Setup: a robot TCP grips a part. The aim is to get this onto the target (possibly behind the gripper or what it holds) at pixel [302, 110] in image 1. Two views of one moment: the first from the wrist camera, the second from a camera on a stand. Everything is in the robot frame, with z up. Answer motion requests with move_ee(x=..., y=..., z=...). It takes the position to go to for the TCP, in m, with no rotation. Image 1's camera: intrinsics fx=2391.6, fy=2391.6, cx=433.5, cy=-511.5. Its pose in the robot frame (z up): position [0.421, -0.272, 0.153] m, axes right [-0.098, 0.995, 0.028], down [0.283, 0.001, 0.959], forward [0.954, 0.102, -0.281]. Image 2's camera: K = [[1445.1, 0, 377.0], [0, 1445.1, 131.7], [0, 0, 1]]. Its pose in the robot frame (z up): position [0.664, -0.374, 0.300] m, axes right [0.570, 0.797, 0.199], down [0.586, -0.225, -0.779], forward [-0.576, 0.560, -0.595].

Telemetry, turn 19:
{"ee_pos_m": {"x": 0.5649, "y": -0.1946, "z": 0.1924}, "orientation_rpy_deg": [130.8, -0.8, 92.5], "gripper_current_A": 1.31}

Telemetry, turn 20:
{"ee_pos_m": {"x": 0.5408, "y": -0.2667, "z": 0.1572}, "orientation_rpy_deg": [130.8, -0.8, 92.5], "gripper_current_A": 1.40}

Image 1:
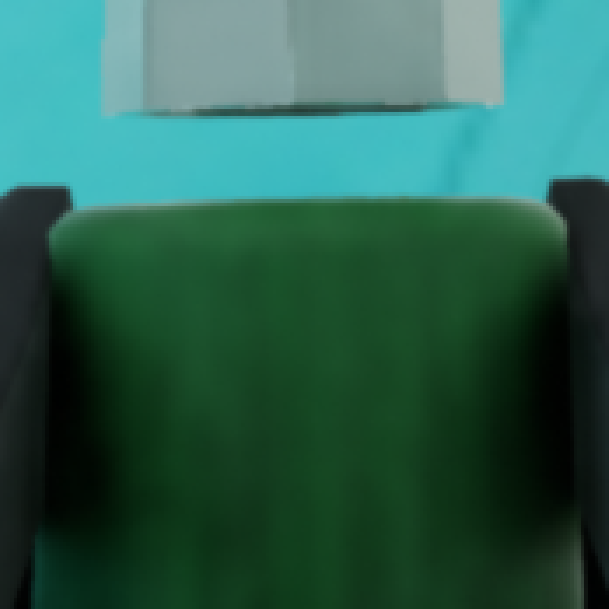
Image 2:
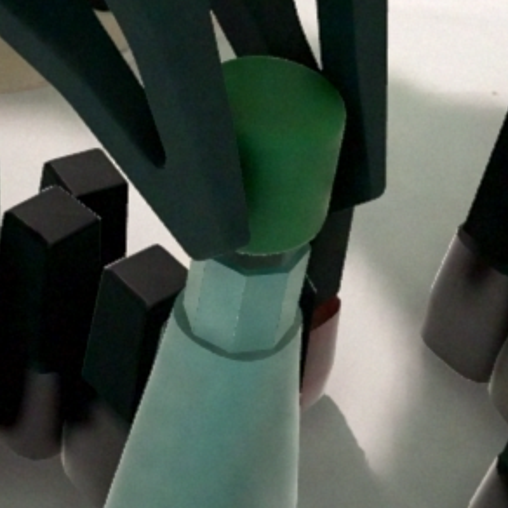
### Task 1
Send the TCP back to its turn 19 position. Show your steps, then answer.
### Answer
Now at {"x": 0.5408, "y": -0.2667, "z": 0.1572}
Move by {"x": 0.0241, "y": 0.0721, "z": 0.0352}
x: 0.5408 + 0.0241 = 0.5649
y: -0.2667 + 0.0721 = -0.1946
z: 0.1572 + 0.0352 = 0.1924
Answer: move_ee(x=0.5649, y=-0.1946, z=0.1924)
